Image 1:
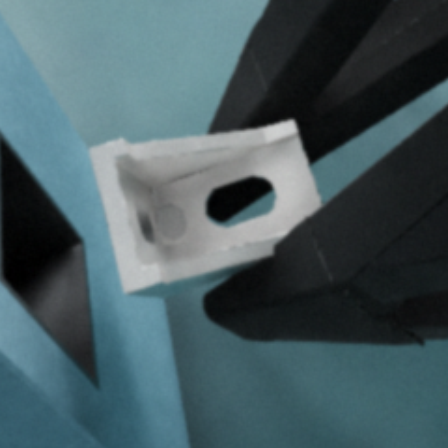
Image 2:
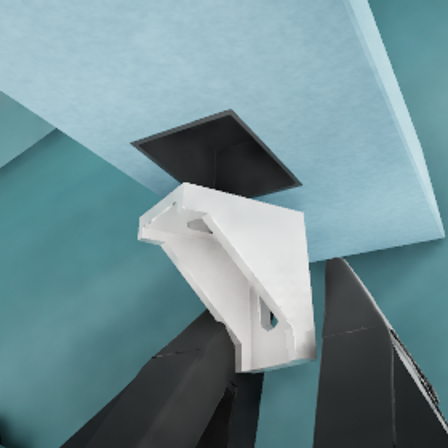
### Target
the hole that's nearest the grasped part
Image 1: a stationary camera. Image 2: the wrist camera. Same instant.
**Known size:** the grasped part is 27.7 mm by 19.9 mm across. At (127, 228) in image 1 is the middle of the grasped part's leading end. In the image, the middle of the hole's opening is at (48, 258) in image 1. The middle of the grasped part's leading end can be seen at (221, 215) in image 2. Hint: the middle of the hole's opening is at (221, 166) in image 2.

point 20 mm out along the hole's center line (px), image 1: (181, 214)
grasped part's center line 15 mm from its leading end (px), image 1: (228, 195)
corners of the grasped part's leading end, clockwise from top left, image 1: (86, 144), (128, 173), (162, 299), (125, 299)
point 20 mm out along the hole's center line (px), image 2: (219, 253)
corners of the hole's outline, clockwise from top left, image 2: (134, 145), (233, 113), (297, 184), (213, 205)
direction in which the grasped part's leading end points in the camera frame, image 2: [-0.05, -0.84, 0.55]
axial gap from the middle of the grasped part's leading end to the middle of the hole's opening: 12 mm
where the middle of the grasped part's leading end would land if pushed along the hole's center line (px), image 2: (223, 165)
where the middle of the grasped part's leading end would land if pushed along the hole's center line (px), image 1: (47, 254)
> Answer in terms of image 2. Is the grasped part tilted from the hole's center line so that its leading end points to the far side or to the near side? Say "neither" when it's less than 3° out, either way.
neither
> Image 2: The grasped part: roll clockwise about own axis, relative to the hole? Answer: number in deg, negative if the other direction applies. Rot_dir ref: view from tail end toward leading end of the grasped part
-27
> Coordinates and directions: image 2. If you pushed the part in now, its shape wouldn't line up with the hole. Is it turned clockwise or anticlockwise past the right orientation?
It's turned anticlockwise past it.
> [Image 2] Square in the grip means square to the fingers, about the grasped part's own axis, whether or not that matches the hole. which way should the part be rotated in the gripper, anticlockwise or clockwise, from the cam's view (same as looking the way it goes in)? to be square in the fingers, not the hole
clockwise
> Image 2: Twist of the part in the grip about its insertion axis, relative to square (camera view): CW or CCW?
CCW
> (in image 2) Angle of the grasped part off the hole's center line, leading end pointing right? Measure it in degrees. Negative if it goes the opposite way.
-2
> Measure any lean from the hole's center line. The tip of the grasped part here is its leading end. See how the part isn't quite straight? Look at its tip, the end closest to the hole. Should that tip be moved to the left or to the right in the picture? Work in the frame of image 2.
Right
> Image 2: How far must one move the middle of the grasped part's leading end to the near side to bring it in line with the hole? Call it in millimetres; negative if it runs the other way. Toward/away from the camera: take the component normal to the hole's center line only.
-1
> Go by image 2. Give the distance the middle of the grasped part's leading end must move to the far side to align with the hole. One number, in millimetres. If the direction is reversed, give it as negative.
1
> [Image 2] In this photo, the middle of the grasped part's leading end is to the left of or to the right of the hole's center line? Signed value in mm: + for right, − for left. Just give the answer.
0
